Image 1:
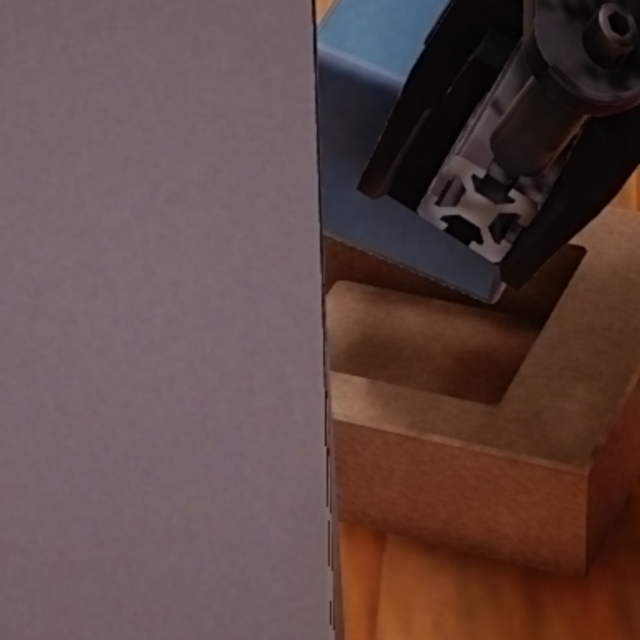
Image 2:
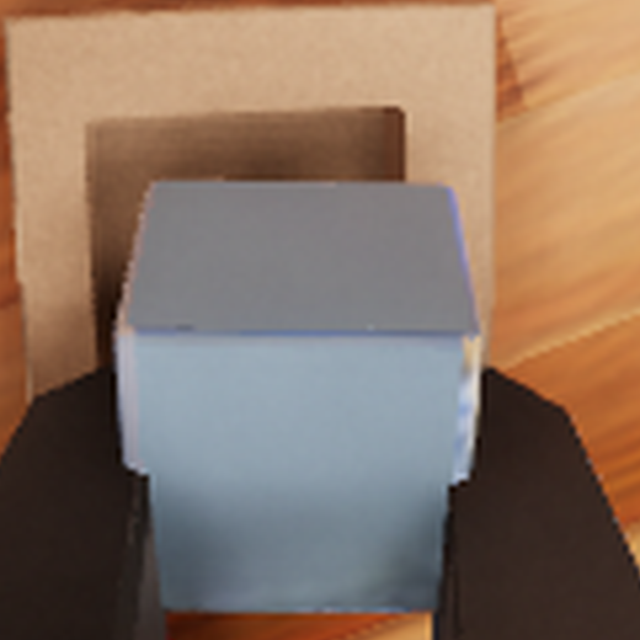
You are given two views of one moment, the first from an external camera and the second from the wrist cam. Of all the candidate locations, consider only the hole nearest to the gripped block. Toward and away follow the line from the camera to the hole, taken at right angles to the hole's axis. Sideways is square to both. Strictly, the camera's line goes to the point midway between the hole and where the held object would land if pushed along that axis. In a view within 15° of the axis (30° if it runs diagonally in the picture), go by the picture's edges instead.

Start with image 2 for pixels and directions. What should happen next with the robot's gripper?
Swing the gripped block's tail end 14 degrees right and 9 degrees toward the camera, pivoting on its leading end. Shift the gripped block 3 mm left and 2 mm toward the camera. Then slide it straight in.
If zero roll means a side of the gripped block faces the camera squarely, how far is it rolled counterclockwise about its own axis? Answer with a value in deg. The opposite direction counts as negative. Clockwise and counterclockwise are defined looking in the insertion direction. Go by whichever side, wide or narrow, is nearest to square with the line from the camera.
0
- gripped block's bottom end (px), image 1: (426, 184)
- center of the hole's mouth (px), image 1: (412, 297)
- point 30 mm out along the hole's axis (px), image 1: (408, 93)
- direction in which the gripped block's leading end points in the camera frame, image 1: [-0.09, 0.62, 0.78]
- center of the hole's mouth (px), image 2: (250, 269)
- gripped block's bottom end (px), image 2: (300, 311)
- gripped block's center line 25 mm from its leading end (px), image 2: (298, 456)
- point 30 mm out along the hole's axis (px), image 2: (289, 347)
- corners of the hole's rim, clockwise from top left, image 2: (83, 120), (405, 105), (407, 407), (101, 429)
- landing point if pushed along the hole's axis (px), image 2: (280, 275)
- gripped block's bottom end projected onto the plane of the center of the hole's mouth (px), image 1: (427, 284)
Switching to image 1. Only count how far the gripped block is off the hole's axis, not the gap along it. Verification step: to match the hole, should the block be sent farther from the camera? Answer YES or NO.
NO
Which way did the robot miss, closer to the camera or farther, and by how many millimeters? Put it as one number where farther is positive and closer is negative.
+3 mm
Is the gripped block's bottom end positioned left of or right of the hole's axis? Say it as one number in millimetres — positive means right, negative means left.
2
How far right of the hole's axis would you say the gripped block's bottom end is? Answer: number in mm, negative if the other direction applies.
2
